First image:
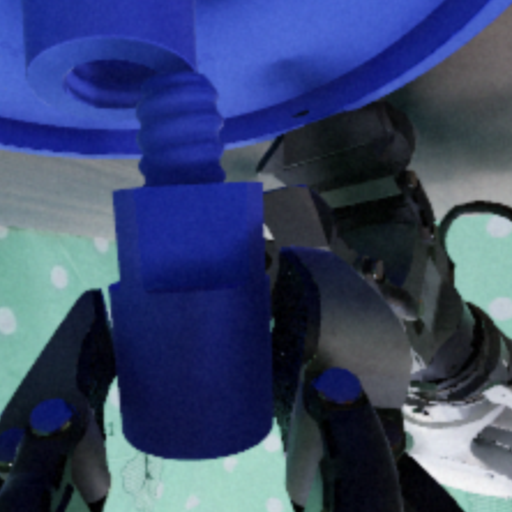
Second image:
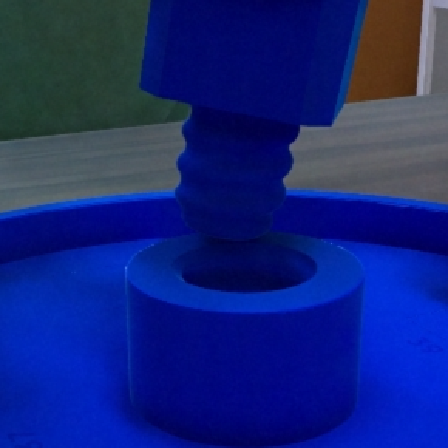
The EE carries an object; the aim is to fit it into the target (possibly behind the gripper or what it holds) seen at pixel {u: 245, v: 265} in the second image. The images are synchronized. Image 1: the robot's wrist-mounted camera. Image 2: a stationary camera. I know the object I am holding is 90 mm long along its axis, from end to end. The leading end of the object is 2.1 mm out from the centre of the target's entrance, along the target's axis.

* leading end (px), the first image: [176, 82]
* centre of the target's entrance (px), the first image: [115, 87]
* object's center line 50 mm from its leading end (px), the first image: [188, 282]
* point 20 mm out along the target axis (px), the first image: [119, 165]
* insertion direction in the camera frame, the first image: [-0.05, -1.00, -0.03]
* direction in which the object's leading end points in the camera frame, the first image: [-0.06, -0.98, -0.20]
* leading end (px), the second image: [224, 226]
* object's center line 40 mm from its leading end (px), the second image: [261, 20]
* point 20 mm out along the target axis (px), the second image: [247, 158]
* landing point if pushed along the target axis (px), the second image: [224, 237]
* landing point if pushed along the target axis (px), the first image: [176, 73]

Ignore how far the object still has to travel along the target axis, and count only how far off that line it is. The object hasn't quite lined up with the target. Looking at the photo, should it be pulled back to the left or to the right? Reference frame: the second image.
It should be pulled back to the right.

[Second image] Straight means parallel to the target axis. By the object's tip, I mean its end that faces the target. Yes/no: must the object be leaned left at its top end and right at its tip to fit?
yes

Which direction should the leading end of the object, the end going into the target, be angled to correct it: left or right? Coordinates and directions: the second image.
right

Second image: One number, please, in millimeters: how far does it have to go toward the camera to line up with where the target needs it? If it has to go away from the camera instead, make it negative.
+16.5 mm

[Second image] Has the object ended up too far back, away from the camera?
Yes
